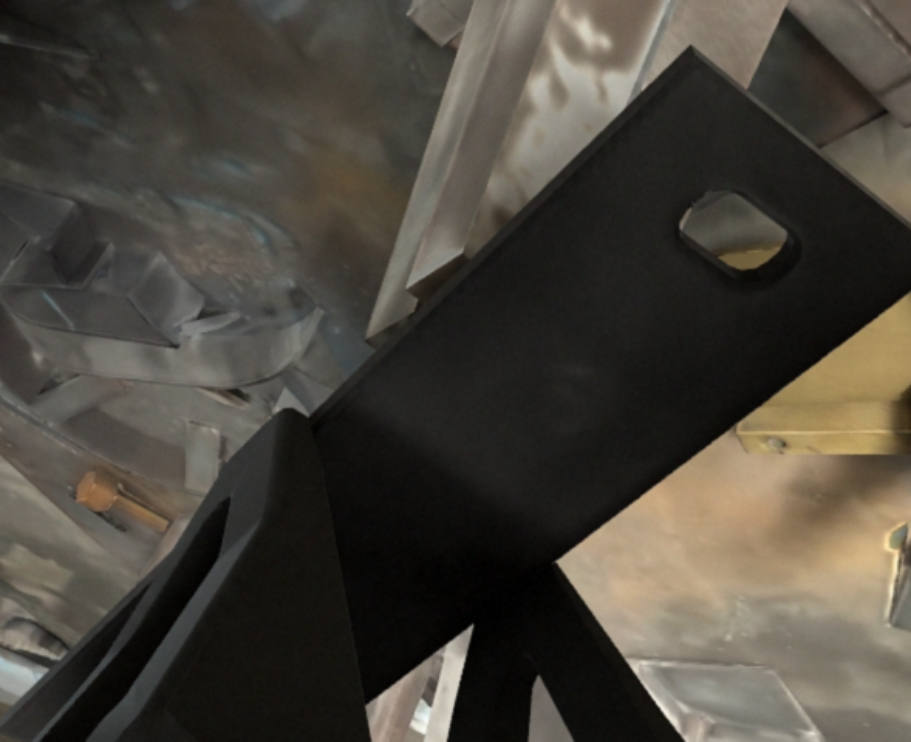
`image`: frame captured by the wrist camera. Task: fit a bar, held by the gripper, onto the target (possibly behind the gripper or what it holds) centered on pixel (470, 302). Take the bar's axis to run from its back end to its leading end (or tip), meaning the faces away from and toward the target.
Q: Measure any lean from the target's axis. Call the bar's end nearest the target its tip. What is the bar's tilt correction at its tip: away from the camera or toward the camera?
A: The tip needs 21.1° toward the camera.
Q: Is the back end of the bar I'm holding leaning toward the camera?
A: Yes.
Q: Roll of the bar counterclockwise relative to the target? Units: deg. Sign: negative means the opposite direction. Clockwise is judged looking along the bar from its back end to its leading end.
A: -0.1
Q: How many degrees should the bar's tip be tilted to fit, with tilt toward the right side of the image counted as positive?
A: 14.0°
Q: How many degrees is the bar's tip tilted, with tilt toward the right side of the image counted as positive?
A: -14.0°
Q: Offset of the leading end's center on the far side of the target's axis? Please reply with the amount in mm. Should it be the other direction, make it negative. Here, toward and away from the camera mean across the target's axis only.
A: 2.9
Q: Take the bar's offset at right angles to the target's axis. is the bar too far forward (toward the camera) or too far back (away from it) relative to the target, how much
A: too far back, 2.9 mm
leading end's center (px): [390, 519]
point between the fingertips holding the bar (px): [400, 510]
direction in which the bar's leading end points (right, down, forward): [-0.02, -0.63, 0.78]
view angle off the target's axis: 53.9°
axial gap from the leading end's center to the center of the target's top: 38.7 mm
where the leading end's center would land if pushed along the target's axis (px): [472, 314]
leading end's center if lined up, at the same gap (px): [386, 508]
